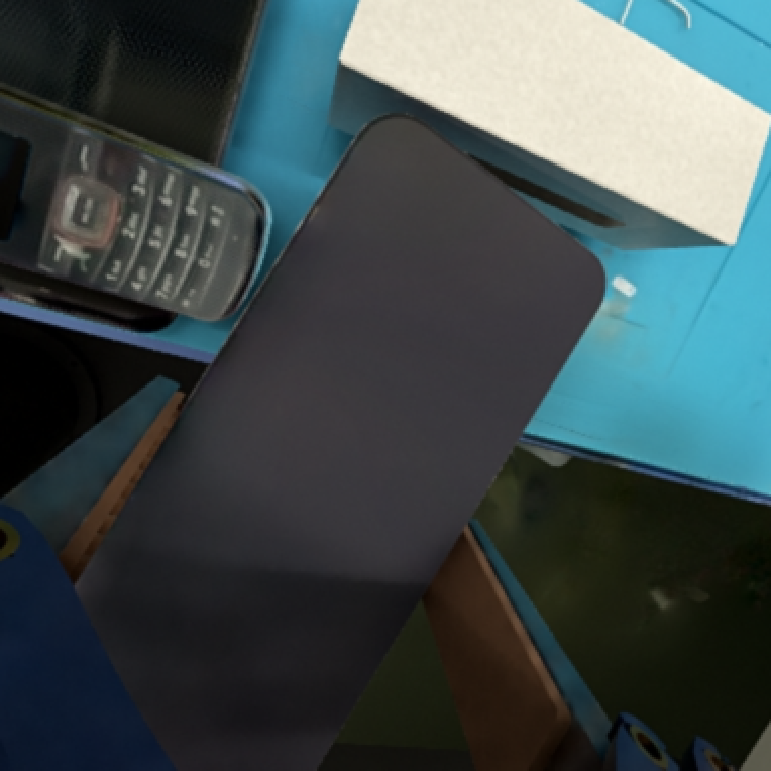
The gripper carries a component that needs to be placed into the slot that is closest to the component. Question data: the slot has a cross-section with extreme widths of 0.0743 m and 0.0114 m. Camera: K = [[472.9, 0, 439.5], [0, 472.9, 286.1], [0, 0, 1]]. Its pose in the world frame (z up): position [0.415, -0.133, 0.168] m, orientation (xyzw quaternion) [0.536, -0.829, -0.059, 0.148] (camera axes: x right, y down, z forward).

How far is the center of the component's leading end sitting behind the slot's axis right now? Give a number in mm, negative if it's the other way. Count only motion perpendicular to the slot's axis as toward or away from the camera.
-16.5
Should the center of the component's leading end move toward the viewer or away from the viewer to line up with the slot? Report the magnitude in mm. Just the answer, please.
Away, 16.5 mm
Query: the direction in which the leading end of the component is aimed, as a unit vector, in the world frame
[0.53, -0.84, -0.15]
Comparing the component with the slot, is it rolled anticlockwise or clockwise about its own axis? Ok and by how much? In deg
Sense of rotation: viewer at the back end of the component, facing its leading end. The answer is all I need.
Clockwise, 4°
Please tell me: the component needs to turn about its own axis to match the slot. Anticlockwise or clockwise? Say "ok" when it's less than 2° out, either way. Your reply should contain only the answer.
Anticlockwise
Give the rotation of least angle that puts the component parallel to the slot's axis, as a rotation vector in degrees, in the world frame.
[6, 1, 12]
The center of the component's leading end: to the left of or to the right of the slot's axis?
Right
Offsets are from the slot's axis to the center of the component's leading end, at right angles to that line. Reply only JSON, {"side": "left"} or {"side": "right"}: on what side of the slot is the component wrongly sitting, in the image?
{"side": "right"}
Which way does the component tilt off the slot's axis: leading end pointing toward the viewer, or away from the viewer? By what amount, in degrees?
Toward, 1°
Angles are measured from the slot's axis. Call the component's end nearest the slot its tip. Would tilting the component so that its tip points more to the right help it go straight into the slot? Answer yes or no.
no
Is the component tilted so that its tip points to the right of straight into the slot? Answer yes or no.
yes
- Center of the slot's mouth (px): (508, 179)
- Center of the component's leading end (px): (509, 192)
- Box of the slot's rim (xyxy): [377, 116, 628, 228]
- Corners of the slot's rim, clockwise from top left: (385, 116), (628, 225), (603, 228), (377, 129)
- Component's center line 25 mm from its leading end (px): (454, 280)
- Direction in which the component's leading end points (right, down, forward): [0.53, -0.85, 0.03]
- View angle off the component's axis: 75°
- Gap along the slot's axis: 8.2 mm
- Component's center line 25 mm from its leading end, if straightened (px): (476, 291)
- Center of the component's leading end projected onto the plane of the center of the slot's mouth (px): (519, 160)
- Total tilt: 14°
